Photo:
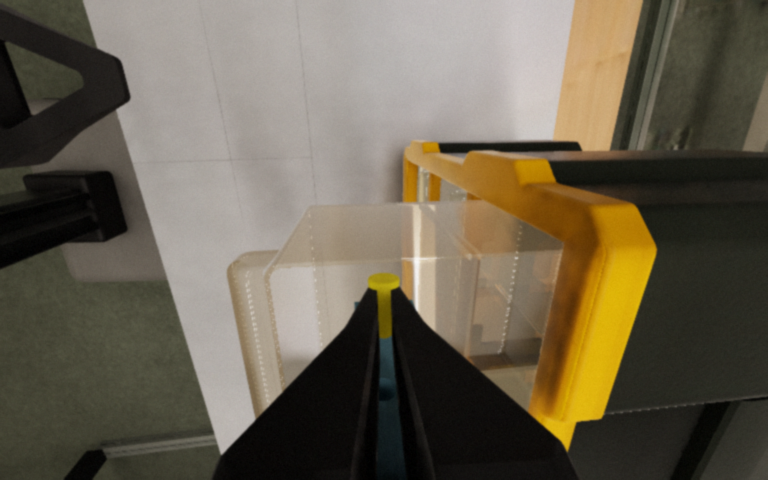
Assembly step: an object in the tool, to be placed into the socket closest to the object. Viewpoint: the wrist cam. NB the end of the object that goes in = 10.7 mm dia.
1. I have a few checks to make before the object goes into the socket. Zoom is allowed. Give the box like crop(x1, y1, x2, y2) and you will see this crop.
crop(310, 270, 490, 450)
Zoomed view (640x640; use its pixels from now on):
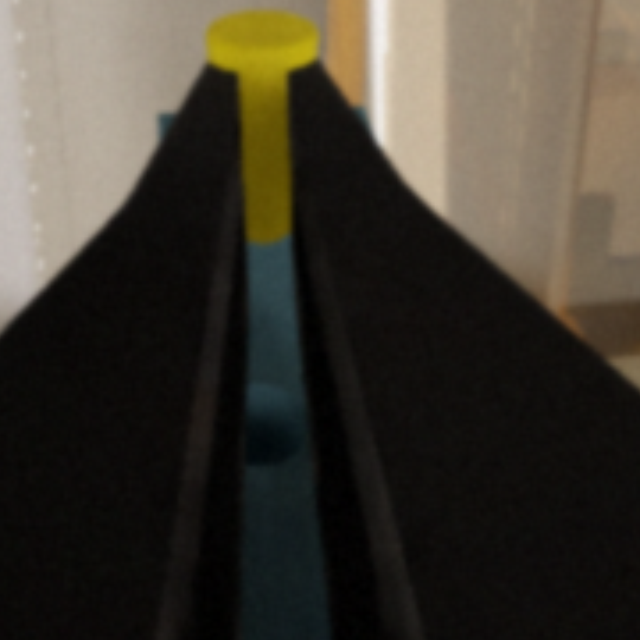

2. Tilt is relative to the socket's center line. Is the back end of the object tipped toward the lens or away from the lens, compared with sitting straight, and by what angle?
Away from the lens, 6.1°

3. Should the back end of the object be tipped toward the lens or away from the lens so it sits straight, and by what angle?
Toward the lens, 6.1°

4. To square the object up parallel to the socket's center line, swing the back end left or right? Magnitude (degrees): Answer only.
1.3° right

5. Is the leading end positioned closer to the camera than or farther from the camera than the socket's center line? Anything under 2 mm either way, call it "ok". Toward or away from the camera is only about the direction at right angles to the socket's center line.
ok

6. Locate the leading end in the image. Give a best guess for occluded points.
[262, 237]

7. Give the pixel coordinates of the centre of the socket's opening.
[257, 423]

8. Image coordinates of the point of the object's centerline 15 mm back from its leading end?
[262, 109]

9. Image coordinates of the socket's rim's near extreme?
[256, 466]

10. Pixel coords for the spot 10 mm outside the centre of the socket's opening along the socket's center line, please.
[259, 354]

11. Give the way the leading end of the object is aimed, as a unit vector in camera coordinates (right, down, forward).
[0.00, 0.97, 0.24]

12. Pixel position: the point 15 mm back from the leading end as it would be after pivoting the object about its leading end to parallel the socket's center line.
[265, 116]

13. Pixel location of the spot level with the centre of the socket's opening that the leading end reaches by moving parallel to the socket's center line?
[257, 419]
